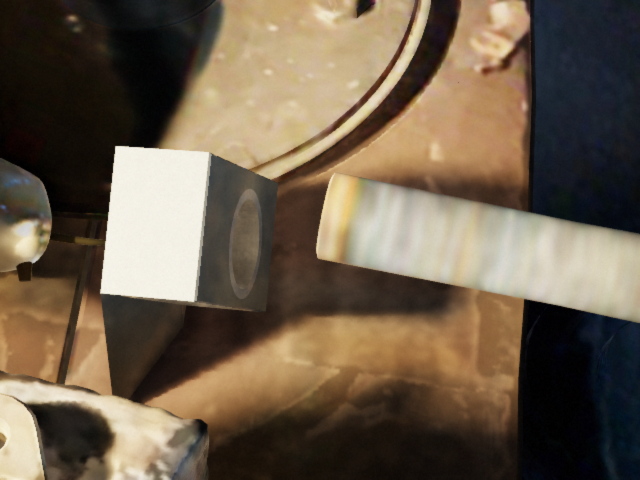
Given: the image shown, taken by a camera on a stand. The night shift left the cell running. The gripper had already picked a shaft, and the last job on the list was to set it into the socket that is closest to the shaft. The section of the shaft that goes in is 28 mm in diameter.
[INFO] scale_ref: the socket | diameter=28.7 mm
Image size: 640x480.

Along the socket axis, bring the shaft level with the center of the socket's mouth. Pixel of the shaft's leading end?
[253, 209]
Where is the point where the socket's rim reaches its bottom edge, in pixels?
[242, 289]
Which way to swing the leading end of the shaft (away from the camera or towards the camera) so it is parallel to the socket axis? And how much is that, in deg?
10 degrees away
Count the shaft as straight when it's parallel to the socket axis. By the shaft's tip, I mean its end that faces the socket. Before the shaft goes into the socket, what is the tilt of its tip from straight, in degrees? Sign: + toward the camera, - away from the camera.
+10°
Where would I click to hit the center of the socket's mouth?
[246, 243]
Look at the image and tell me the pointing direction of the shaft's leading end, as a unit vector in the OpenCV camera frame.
[-0.98, -0.20, 0.07]
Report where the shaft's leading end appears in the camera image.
[324, 214]
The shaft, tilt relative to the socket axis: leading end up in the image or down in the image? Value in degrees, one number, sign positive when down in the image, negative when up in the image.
-7
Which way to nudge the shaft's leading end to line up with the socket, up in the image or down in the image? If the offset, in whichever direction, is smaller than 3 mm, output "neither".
down
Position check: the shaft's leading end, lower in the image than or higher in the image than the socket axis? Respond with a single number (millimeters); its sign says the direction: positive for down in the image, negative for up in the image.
-11.2
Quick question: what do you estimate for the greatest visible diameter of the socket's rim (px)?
90
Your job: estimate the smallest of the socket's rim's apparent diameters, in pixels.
26
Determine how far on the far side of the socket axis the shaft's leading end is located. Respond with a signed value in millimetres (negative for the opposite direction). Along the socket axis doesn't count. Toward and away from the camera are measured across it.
4.8
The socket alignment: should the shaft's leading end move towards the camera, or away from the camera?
towards
